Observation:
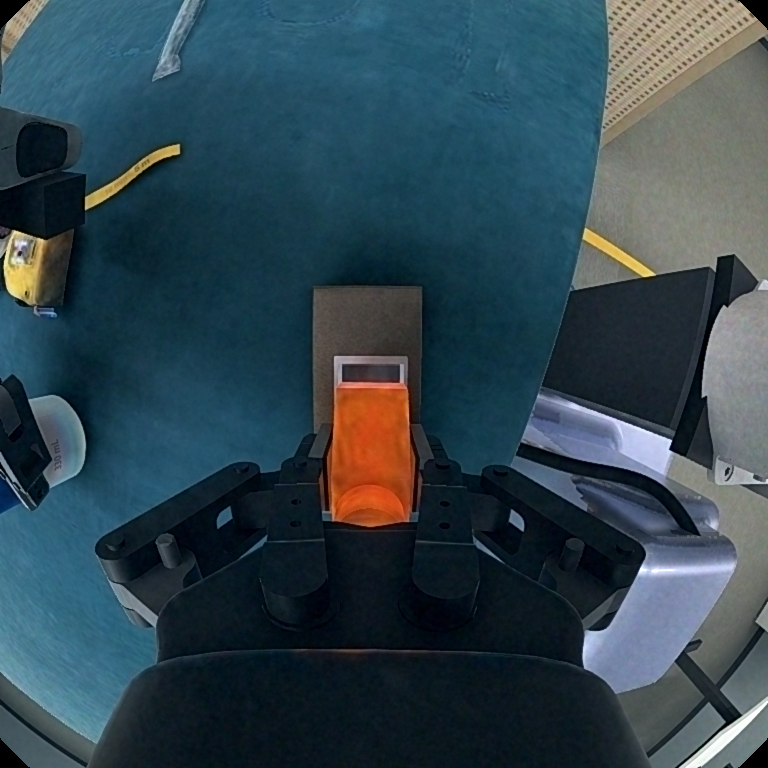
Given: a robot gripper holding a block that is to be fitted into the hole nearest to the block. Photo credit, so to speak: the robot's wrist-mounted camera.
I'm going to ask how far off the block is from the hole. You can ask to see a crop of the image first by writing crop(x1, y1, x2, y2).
crop(220, 300, 490, 570)
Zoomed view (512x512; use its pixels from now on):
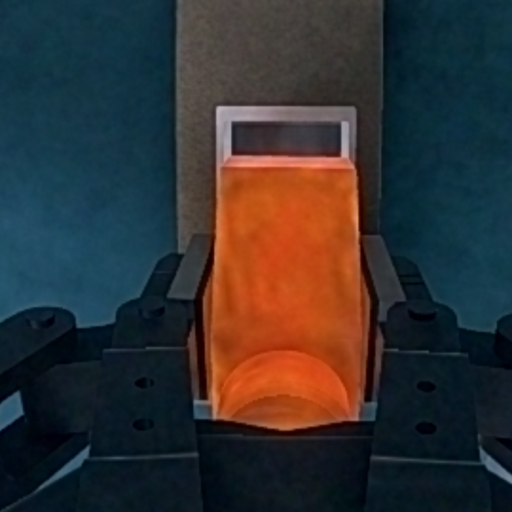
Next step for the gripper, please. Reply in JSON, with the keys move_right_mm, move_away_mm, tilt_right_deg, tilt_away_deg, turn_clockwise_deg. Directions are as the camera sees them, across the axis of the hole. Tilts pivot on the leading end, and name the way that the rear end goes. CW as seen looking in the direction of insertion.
{"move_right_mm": -0.4, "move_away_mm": -8.0, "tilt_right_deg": 0, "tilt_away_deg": 0, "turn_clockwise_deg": 0}
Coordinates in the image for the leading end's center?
(287, 277)
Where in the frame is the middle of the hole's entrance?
(285, 246)
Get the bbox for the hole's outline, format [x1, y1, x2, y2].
[223, 120, 348, 359]
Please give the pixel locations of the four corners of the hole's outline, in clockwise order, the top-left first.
(223, 120), (348, 121), (344, 359), (227, 359)
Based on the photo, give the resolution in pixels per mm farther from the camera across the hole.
3.9
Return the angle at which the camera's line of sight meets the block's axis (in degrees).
17 degrees
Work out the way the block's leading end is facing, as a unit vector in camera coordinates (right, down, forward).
[-0.03, -0.12, 0.99]
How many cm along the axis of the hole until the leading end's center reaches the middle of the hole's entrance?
Hard to tell from nearly end-on: roughly 0.00 to 1.30 cm. A side view would settle it.
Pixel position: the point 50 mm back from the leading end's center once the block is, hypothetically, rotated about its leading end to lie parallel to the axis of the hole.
(287, 360)
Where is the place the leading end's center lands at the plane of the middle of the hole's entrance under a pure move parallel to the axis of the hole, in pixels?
(287, 276)
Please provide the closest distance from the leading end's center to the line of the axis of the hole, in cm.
0.80 cm
